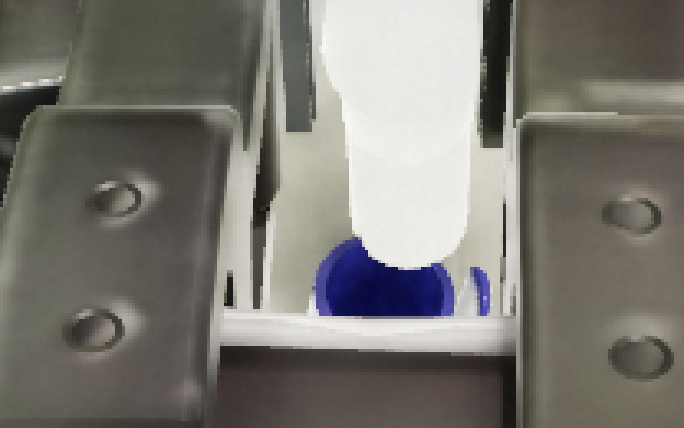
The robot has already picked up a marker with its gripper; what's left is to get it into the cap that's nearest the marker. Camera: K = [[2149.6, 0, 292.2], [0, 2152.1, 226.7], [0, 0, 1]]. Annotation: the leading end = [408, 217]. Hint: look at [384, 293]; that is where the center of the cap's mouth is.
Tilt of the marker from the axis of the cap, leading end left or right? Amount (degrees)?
8° right
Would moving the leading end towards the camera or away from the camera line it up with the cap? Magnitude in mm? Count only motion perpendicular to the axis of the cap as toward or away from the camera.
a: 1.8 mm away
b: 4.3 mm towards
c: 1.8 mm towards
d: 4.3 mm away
a
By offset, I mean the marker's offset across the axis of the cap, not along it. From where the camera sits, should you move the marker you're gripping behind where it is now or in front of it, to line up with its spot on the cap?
Behind
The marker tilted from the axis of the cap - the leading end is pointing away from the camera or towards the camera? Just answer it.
away
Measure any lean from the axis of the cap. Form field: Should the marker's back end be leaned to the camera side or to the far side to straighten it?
The back end should be leaned 3° to the far side.
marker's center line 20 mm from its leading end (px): [408, 111]
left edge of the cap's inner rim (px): [326, 278]
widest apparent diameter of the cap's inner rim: 119 px
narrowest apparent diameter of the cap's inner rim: 103 px
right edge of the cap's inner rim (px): [442, 308]
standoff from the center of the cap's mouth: 19.7 mm
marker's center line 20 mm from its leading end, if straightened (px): [437, 109]
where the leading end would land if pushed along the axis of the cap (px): [384, 308]
